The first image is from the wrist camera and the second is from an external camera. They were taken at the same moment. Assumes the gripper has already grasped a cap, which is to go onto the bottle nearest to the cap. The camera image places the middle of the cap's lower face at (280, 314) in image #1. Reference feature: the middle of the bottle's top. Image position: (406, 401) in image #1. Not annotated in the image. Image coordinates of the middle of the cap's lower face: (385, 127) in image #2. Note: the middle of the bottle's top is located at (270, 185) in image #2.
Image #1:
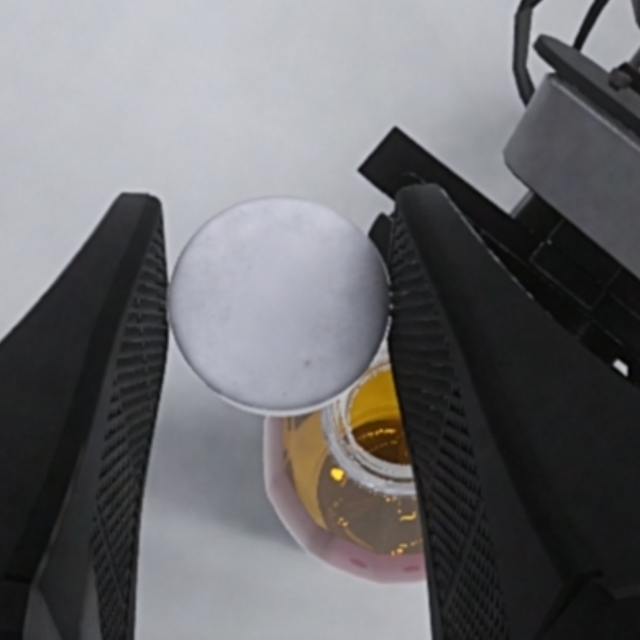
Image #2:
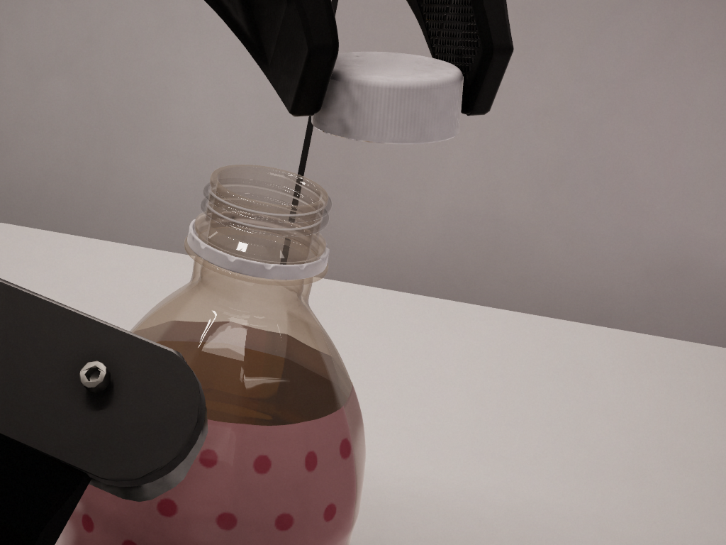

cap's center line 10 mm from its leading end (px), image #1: (279, 302)

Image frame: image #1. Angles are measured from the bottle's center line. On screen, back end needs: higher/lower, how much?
Higher, 6°
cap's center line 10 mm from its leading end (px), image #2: (388, 78)
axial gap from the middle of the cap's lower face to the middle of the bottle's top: 18.0 mm
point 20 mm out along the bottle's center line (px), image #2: (288, 93)
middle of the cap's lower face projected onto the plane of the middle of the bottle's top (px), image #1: (293, 344)

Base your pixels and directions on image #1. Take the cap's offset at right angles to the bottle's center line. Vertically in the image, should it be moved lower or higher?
Lower

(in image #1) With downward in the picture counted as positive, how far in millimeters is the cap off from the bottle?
-10.5 mm
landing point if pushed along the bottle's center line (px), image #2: (368, 209)
